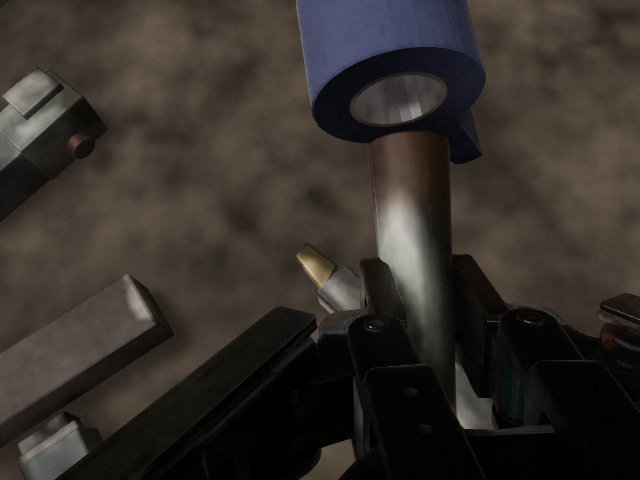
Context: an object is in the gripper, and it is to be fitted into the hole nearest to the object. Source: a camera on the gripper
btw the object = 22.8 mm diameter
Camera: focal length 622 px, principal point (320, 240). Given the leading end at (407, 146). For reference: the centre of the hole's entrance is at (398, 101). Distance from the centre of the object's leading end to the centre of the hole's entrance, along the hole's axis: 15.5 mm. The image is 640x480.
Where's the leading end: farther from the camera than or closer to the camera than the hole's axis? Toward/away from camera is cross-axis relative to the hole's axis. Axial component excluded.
Closer
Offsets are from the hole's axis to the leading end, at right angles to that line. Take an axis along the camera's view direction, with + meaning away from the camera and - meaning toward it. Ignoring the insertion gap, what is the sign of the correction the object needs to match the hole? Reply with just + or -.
+
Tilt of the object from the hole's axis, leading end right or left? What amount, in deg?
Right, 7.1°
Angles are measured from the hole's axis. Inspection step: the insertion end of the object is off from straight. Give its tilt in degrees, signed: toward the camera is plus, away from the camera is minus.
4.9°
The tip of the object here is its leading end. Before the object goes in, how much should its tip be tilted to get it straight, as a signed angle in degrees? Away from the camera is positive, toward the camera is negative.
+4.9°
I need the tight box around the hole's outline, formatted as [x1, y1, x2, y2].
[354, 75, 442, 124]
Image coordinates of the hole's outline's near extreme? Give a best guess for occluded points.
(393, 77)
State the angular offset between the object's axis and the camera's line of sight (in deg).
68.7°
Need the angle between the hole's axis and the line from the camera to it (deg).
59.6°
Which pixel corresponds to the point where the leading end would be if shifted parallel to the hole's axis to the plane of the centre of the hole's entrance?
(397, 98)
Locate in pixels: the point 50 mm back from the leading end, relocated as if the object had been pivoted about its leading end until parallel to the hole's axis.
(443, 321)
